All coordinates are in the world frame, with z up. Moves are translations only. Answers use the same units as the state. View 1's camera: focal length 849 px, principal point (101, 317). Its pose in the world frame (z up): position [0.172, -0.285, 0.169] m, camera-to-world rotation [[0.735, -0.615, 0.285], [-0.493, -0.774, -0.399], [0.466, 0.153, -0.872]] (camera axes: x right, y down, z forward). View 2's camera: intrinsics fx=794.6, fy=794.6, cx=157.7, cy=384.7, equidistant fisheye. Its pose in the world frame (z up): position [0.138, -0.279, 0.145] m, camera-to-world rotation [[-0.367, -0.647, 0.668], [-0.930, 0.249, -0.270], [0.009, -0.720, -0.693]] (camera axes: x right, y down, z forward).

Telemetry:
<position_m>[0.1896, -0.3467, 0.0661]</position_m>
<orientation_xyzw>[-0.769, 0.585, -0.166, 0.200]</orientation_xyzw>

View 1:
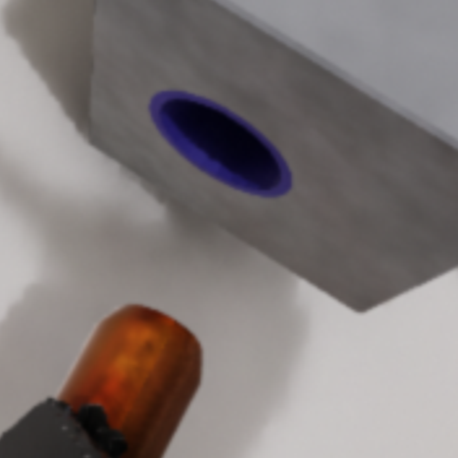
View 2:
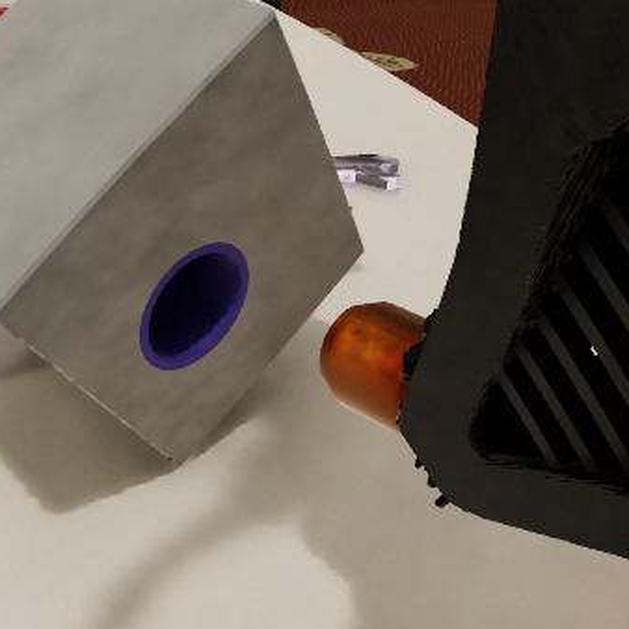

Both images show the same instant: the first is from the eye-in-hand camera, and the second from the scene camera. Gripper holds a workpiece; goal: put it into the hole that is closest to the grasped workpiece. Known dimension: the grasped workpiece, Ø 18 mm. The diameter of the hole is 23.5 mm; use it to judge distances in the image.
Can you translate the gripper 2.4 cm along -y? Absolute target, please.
[0.1896, -0.3707, 0.0661]
